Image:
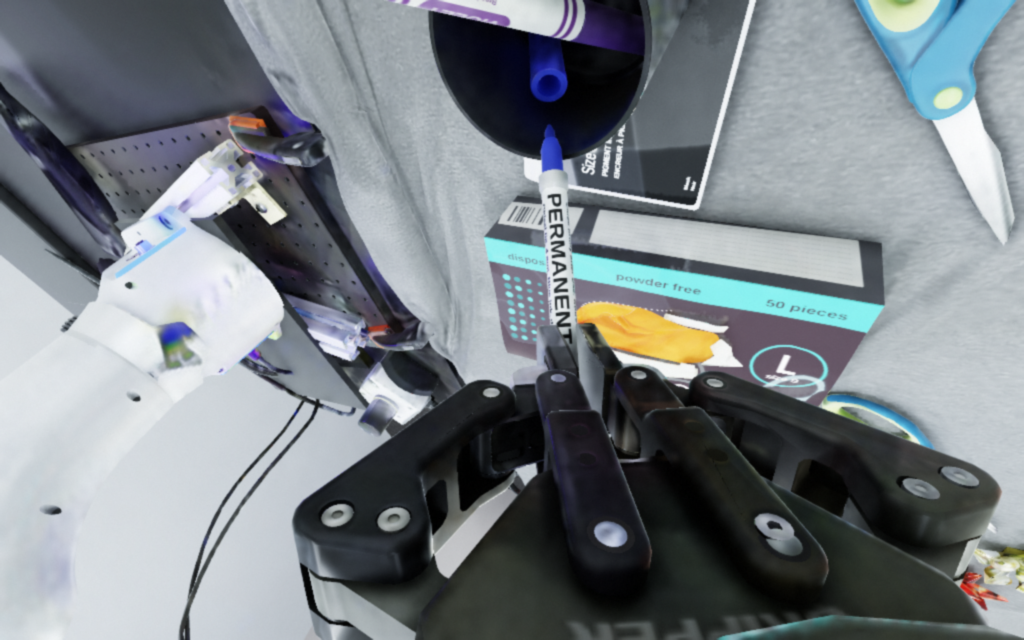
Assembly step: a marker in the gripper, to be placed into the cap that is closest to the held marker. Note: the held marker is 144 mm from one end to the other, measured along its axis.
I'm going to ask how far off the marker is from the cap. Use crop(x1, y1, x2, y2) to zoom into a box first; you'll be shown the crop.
crop(440, 60, 590, 210)
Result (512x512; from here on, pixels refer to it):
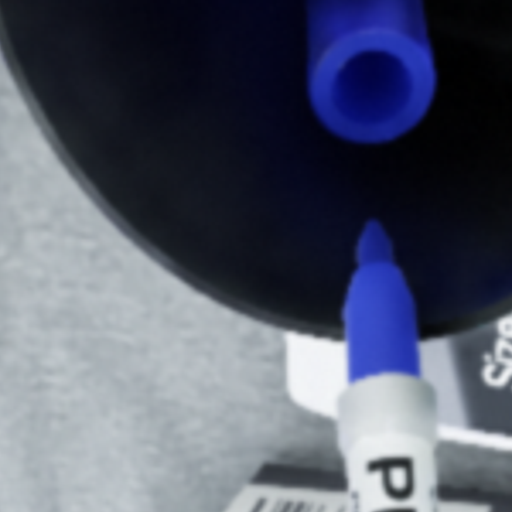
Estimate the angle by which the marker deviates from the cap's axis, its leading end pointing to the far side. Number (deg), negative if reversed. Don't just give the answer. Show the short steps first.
Leading end at x=372, y=223
30 mm back along its center line: x=389, y=455
If it were straight, that would be at x=390, y=401
The difference has a component of 64.1 px to the far side
At about 6.74 px/mm, that's 64.1 / 6.74 = 9.5 mm
Its tail end leans asin(9.5 / 30) = 18° that way, so its leading end points to the near side
Final answer: -18
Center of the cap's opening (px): x=372, y=88
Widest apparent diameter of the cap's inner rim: 77 px
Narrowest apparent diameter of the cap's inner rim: 69 px
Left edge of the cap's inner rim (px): x=334, y=94
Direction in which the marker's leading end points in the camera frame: [-0.05, -0.97, 0.22]
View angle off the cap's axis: 33 deg
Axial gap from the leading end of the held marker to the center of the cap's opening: 26.2 mm
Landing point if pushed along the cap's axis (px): x=359, y=90
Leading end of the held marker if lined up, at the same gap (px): x=385, y=221
